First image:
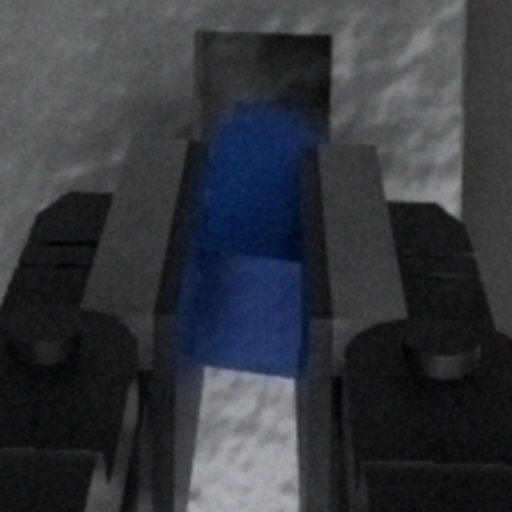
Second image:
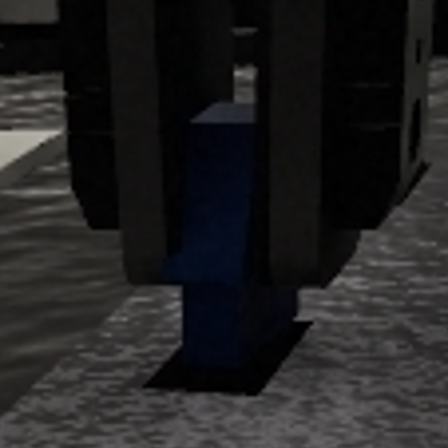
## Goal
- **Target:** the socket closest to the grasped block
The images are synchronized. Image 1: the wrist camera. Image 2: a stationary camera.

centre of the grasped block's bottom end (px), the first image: [255, 199]
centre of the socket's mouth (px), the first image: [261, 159]
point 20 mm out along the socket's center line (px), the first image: [253, 243]
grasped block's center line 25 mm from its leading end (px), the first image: [249, 311]
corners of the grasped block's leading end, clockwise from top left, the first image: [234, 100], [303, 110], [276, 297], [208, 286]
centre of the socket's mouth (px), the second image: [230, 354]
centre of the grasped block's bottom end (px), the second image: [242, 338]
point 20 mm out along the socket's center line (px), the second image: [229, 176]
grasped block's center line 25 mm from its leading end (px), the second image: [238, 116]
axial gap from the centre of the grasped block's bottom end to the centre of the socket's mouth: 1 mm
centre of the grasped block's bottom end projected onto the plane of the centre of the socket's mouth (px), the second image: [242, 343]
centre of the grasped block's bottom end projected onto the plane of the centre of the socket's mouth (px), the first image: [255, 197]

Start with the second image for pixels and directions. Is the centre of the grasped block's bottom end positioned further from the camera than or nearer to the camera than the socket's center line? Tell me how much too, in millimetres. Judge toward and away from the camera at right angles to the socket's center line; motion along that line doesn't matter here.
further, 3 mm

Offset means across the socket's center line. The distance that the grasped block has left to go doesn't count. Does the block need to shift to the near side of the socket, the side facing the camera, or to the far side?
near

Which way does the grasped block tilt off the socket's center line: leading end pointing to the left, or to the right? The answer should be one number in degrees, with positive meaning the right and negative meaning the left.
1

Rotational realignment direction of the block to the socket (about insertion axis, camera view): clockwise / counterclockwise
counterclockwise

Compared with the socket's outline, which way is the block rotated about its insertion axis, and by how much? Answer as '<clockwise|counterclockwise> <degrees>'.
clockwise 7

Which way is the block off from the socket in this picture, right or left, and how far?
Right, 1 mm

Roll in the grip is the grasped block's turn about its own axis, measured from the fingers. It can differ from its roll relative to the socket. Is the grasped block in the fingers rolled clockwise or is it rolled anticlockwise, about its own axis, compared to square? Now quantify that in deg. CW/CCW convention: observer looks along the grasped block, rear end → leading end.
clockwise, 7°

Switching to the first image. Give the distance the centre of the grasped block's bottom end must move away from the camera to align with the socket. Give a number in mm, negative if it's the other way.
-4
